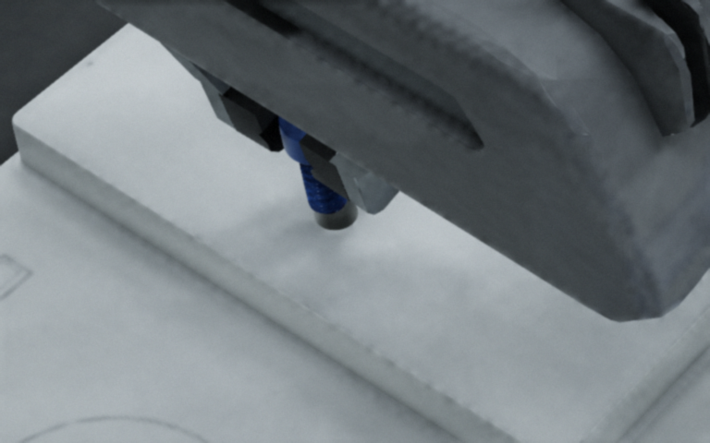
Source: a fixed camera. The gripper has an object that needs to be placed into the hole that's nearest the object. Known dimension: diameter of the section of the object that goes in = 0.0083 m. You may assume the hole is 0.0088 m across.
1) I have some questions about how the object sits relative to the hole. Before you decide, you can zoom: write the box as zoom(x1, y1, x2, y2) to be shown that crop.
zoom(270, 150, 380, 260)
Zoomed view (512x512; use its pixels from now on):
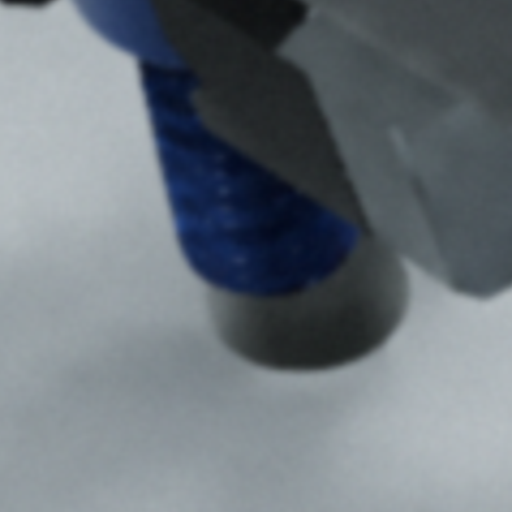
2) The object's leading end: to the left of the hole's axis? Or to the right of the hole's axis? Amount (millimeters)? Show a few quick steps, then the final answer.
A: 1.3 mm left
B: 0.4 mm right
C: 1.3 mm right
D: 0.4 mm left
Bottom at (270, 228), hole at (307, 293)
Gap along the axis ≈ 6.4 mm
Pushed straight in, it lands at (282, 326)
Its miss has a component of 29.2 px left
Scale that way ≈ 22.57 px/mm
Offset = 29.2 / 22.57 = 1.3 mm
So: A
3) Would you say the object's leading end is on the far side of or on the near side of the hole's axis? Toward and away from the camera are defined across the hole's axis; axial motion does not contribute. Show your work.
Bottom at (270, 228), hole at (307, 293)
Gap along the axis ≈ 6.4 mm
Pushed straight in, it lands at (282, 326)
Its miss has a component of 29.2 px to the near side
Scale that way ≈ 16.7 px/mm
Offset = 29.2 / 16.7 = 1.7 mm
So: near side
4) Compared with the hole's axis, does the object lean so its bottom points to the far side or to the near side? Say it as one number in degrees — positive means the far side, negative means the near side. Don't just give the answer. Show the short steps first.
If it were straight, the object would be seen about 43° from end-on
It's seen about 36° from end-on
Its back end leans 43 - 36 = 7° to the near side, so its bottom points to the far side
So: 7
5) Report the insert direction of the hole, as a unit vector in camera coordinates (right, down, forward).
[0.07, 0.67, 0.74]
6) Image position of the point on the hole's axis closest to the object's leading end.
(296, 196)
